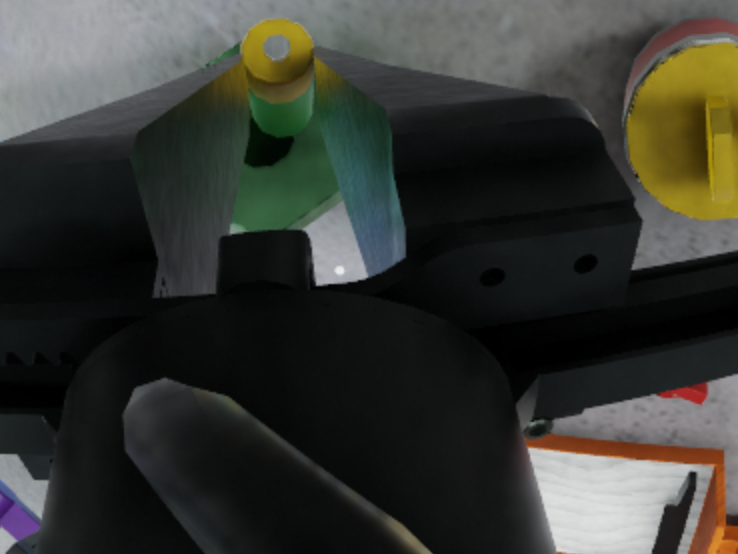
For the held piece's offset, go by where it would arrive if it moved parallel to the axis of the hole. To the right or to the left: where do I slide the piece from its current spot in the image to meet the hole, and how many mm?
To the left, 7.1 mm
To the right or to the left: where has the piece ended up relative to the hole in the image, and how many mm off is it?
To the right, 7.1 mm
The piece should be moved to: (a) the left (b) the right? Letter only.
a
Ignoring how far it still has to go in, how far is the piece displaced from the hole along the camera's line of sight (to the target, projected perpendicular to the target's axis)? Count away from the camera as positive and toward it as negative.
+5.2 mm
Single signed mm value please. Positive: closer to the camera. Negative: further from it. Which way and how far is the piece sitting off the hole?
-5.2
